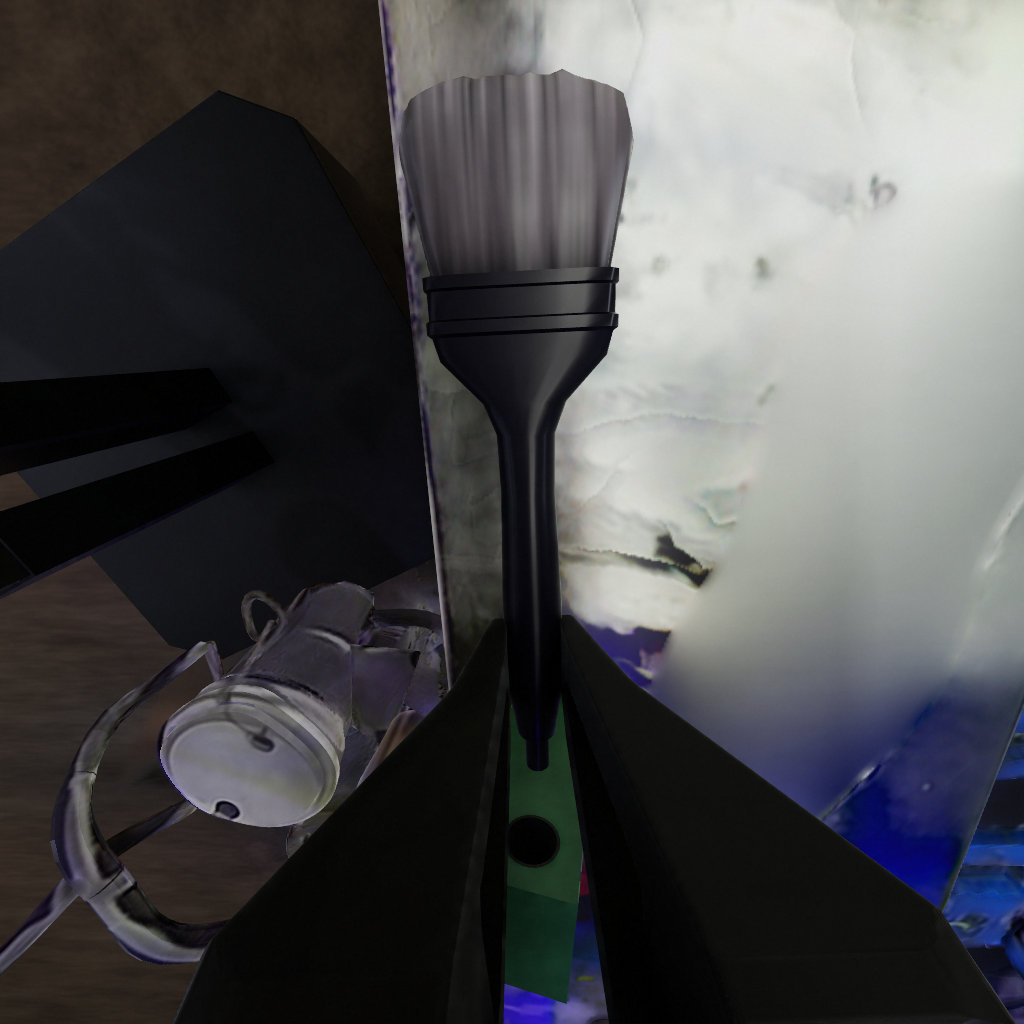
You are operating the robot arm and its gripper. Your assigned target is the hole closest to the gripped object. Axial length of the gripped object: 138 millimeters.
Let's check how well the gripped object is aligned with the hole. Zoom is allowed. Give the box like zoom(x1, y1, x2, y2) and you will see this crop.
zoom(310, 540, 720, 950)
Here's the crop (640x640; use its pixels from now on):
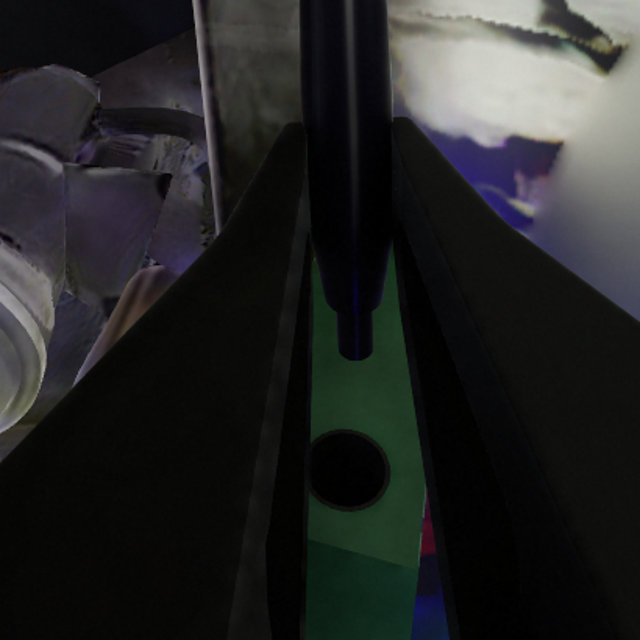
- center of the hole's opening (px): [346, 468]
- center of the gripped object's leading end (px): [355, 346]
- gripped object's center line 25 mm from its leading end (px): [350, 209]
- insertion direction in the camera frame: [-0.03, 0.94, 0.33]
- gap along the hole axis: 27.0 mm
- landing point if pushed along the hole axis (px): [347, 469]
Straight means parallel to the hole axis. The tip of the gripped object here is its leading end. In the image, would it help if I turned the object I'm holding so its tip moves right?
No
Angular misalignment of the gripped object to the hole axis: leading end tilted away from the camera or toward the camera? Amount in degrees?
toward, 2°
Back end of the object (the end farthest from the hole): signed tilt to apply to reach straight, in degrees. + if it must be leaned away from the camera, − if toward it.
-2°
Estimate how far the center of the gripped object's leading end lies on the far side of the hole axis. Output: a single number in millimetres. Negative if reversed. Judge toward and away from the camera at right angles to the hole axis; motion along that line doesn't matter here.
-0.2
